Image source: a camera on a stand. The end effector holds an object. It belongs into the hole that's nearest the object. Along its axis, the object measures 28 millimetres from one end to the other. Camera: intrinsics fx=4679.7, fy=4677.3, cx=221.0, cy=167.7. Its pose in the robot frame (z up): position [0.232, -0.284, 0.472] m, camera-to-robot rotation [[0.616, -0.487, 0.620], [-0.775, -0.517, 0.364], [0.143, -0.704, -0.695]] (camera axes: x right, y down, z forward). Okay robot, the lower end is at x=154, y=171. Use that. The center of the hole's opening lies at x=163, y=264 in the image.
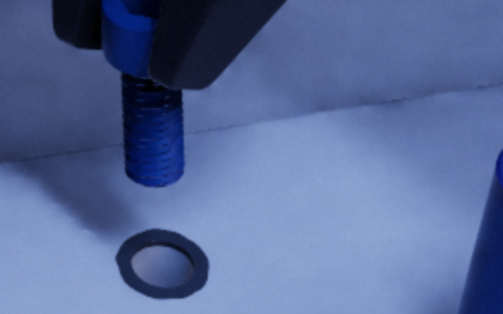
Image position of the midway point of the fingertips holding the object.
x=140, y=70
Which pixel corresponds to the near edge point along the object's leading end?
x=150, y=189
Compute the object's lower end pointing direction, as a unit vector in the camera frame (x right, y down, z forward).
[0.02, 0.79, 0.62]
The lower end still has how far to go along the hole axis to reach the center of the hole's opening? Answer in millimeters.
18 mm
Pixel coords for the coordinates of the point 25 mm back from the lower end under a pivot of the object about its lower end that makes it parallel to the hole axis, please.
x=180, y=36
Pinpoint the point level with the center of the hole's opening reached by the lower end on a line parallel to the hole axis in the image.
x=137, y=262
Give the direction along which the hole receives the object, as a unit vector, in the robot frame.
[0.00, 0.00, -1.00]
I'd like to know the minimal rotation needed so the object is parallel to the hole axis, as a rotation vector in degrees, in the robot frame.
[11, 1, 0]
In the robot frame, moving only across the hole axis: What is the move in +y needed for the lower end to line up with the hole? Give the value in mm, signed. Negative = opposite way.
-3
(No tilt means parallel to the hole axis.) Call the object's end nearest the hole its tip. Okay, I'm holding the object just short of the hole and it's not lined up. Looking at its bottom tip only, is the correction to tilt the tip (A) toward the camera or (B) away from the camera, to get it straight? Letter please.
B
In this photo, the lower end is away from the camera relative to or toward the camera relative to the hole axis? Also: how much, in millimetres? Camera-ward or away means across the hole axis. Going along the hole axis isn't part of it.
toward, 1 mm
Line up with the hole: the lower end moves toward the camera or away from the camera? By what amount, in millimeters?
away, 1 mm
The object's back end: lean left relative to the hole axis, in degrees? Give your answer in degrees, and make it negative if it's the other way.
10
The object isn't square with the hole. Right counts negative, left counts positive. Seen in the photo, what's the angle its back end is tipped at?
10°
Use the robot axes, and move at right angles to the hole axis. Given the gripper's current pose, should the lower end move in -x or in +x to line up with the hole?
+x
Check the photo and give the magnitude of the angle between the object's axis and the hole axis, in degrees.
11 deg
